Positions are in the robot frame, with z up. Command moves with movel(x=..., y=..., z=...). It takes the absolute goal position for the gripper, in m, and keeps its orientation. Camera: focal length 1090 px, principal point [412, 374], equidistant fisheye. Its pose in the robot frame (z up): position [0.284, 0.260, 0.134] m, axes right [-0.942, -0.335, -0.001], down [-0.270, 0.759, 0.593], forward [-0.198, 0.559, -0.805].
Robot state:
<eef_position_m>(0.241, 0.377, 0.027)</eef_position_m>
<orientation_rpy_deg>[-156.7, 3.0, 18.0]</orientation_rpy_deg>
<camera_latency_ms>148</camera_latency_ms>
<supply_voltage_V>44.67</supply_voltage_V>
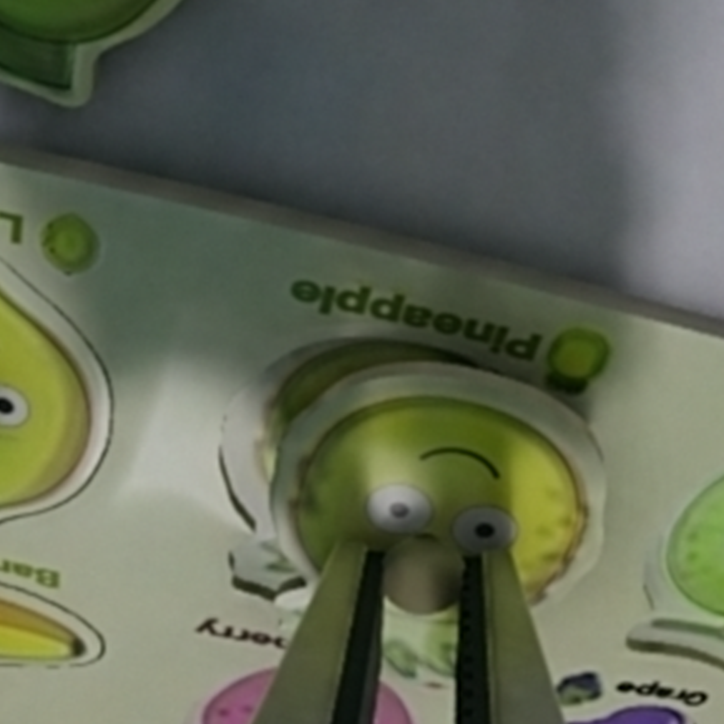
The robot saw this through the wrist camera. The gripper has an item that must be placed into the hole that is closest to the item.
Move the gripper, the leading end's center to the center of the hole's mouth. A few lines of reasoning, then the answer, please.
Now at (0.241, 0.377, 0.027)
Move by (0.008, 0.005, -0.010)
x: 0.241 + 0.008 = 0.249
y: 0.377 + 0.005 = 0.382
z: 0.027 - 0.010 = 0.017
=> movel(x=0.249, y=0.382, z=0.017)
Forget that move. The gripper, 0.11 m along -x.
movel(x=0.131, y=0.377, z=0.027)
